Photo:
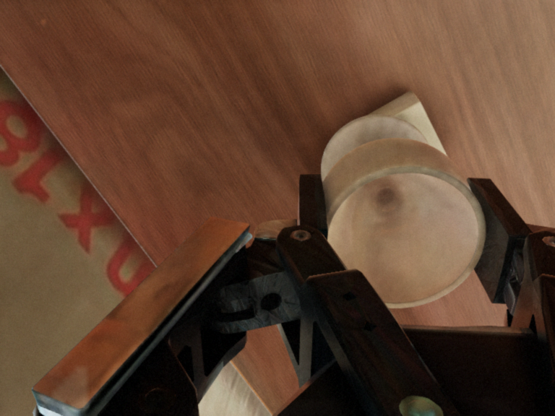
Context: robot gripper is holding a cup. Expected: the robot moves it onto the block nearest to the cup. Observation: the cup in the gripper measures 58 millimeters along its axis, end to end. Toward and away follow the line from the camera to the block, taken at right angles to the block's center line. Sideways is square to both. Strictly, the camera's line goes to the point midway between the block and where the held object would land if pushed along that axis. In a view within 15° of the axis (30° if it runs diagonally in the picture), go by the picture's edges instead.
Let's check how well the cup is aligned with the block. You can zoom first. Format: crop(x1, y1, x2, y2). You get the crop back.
crop(270, 60, 520, 310)
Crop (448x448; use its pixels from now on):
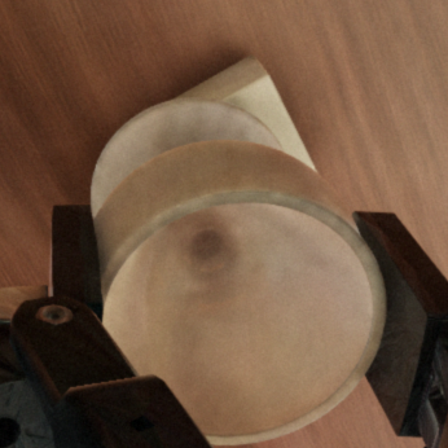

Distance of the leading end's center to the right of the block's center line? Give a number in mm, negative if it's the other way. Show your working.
Leading end at x=188, y=190, block at x=234, y=164
Gap along the axis ≈ 3.6 mm
Pushed straight on, it lands at x=185, y=183
Its miss has a component of 52.3 px to the left
Scale that way ≈ 4.79 px/mm
Offset = 52.3 / 4.79 = 10.9 mm
Answer: -10.9

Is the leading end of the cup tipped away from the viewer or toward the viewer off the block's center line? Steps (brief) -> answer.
If it were straight, the cup would be seen about 27° from end-on
It's seen about 23° from end-on
Its rear end leans 27 - 23 = 4° toward the viewer, so its leading end points away from the viewer
Answer: away

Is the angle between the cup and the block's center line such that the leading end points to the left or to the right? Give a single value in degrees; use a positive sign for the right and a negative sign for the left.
1
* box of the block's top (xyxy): [141, 72, 325, 248]
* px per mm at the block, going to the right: 4.8
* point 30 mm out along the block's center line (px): x=269, y=229
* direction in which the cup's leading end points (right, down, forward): [0.04, -0.45, 0.89]
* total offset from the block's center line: 11.0 mm
